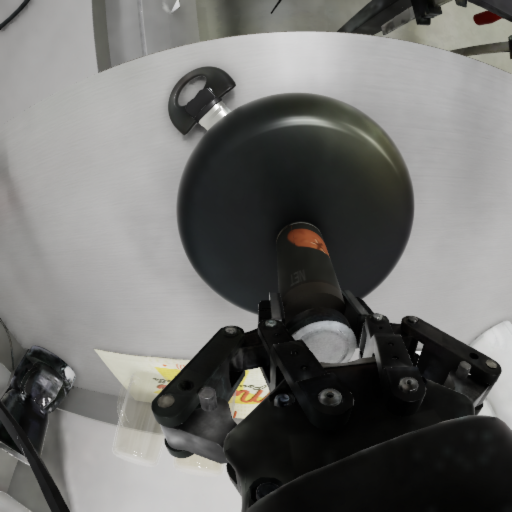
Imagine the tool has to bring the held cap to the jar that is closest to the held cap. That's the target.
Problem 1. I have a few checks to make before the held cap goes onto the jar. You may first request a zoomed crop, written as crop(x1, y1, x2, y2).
crop(270, 280, 380, 390)
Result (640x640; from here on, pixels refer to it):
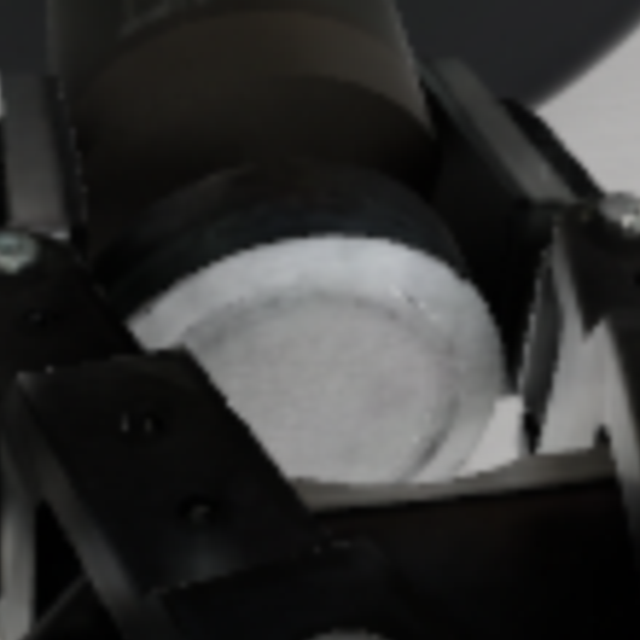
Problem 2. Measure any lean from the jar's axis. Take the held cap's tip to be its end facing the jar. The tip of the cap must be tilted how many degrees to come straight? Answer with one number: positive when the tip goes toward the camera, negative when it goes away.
+10°
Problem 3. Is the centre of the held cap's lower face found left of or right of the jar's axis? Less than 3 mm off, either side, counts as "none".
none
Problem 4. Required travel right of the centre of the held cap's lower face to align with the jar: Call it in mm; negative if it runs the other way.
0.8
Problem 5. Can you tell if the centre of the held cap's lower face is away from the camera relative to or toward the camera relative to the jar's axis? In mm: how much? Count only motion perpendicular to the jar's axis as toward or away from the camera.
away, 3.4 mm
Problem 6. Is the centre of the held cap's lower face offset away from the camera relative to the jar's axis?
yes
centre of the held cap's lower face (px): [266, 332]
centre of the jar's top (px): [255, 223]
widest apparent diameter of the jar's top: 395 px
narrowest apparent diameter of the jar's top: 266 px
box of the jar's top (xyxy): [58, 77, 447, 347]
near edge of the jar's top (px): [228, 78]
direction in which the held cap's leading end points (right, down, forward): [-0.01, -0.37, 0.93]
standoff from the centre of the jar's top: 11.6 mm
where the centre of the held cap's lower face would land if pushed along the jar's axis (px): [251, 246]
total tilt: 12°
